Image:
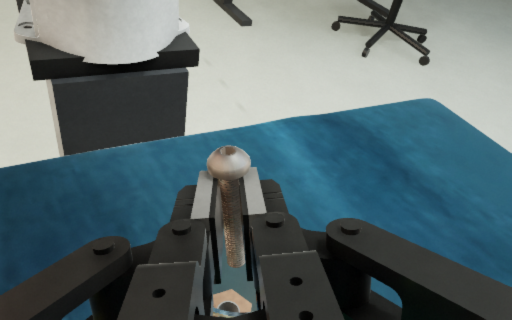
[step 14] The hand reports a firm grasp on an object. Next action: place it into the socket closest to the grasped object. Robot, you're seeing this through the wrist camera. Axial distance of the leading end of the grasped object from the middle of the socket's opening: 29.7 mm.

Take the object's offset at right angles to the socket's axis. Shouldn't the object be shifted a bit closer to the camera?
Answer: Yes

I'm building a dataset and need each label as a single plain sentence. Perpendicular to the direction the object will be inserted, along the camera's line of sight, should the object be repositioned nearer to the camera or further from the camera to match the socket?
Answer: It should be repositioned nearer to the camera.

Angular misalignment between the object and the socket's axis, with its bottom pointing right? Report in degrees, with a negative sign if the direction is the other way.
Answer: 11.4

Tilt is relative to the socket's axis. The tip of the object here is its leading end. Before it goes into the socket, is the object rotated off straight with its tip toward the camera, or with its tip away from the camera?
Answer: It's rotated with its tip toward the camera.
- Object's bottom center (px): (236, 262)
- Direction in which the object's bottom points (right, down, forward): [0.03, 0.82, 0.58]
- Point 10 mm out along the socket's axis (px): (231, 299)
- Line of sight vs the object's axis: 41.1°
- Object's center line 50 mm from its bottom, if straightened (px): (256, 170)
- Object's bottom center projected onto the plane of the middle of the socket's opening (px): (228, 301)
